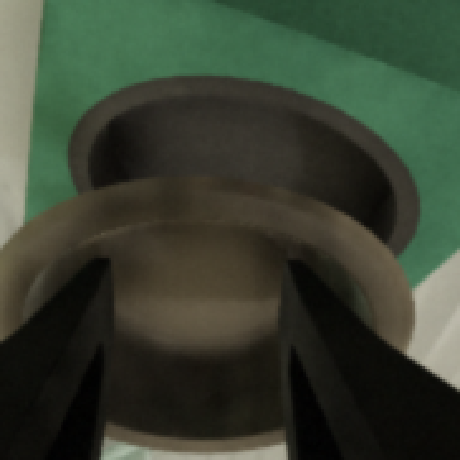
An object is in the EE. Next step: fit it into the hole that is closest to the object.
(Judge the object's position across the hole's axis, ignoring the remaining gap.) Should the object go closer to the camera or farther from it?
Closer
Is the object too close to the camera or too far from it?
Too far
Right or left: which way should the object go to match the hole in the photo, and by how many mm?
Right, 3.6 mm
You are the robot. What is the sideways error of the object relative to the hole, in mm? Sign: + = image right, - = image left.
-3.6 mm
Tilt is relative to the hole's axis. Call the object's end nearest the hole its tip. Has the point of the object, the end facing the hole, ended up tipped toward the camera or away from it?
Away from it
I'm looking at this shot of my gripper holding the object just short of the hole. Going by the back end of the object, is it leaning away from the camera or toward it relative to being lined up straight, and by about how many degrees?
Toward the camera, 18°
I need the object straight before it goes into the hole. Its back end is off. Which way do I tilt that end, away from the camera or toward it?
Away from the camera.
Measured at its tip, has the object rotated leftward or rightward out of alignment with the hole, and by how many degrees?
Leftward, 9°
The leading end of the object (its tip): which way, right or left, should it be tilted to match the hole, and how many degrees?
Right, 9°
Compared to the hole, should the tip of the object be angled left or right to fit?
Right.
